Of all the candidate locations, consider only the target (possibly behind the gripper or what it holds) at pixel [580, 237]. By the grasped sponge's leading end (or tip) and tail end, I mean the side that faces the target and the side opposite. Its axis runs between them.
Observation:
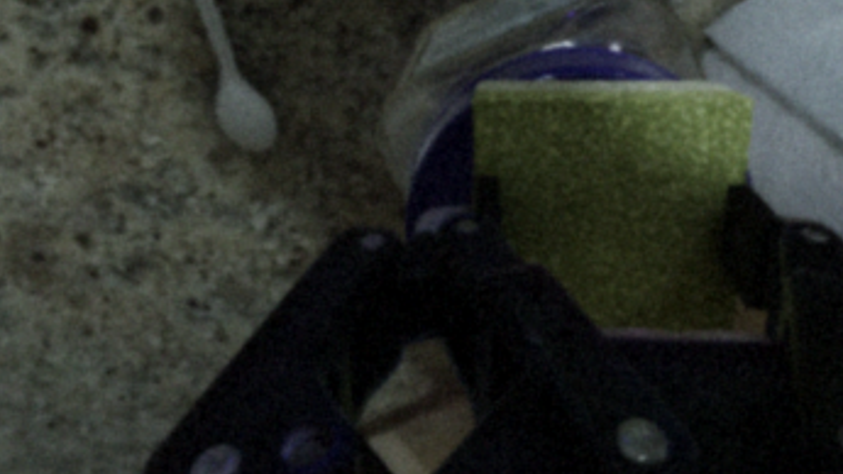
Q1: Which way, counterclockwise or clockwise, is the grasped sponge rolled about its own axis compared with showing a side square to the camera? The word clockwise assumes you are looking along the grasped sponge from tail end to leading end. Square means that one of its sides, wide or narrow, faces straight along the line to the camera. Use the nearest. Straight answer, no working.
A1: clockwise

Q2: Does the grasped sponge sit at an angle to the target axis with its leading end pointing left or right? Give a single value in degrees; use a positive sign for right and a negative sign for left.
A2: -1

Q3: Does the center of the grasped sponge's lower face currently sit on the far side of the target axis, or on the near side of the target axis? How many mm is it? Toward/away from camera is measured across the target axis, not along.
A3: far side, 0.9 mm

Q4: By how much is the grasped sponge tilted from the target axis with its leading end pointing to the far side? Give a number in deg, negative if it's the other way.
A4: 5
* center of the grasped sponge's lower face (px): [590, 264]
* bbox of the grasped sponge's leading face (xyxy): [475, 79, 722, 426]
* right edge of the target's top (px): [756, 200]
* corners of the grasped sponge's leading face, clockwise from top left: [475, 79], [722, 80], [692, 426], [476, 423]
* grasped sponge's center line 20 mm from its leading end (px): [602, 305]
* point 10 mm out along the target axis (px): [584, 256]
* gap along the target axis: 12.8 mm
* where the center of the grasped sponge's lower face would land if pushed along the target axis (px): [584, 239]
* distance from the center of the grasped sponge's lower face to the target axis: 1.4 mm
